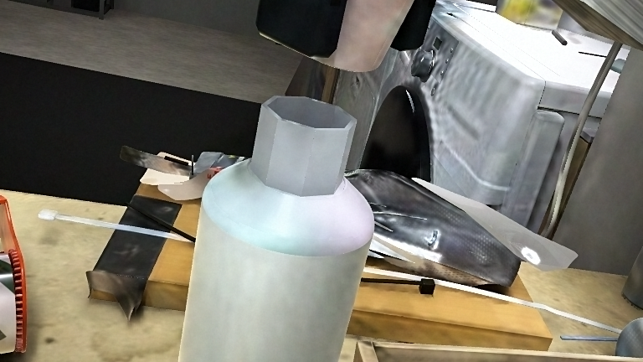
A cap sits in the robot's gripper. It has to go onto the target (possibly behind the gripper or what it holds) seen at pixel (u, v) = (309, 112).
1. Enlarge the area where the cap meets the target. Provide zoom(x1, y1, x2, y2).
zoom(230, 0, 450, 220)
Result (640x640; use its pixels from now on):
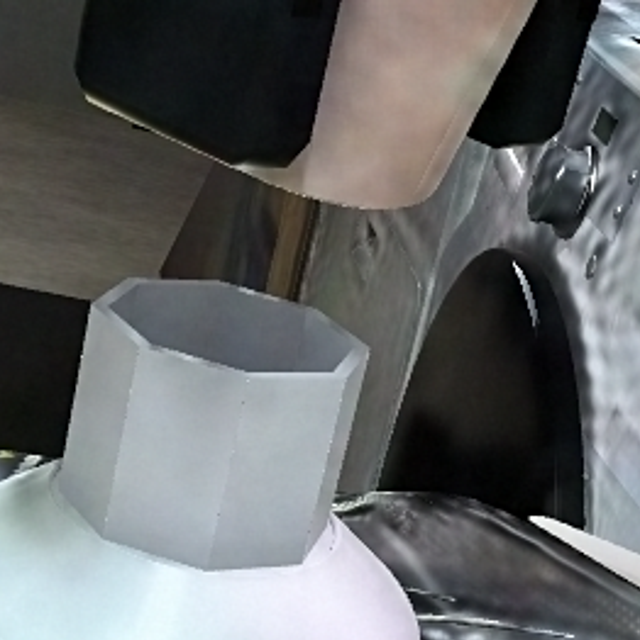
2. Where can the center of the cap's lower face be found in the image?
[277, 105]
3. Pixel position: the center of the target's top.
[232, 325]
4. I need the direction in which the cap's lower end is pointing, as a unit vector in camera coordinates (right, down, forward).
[-0.39, 0.73, 0.56]
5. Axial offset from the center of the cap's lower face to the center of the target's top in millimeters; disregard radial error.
21.4 mm
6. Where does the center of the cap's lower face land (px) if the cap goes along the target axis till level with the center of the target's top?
[230, 327]
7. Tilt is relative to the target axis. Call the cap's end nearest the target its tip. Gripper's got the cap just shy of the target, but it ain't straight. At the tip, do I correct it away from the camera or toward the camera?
Toward
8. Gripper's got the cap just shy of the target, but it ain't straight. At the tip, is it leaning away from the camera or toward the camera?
Away
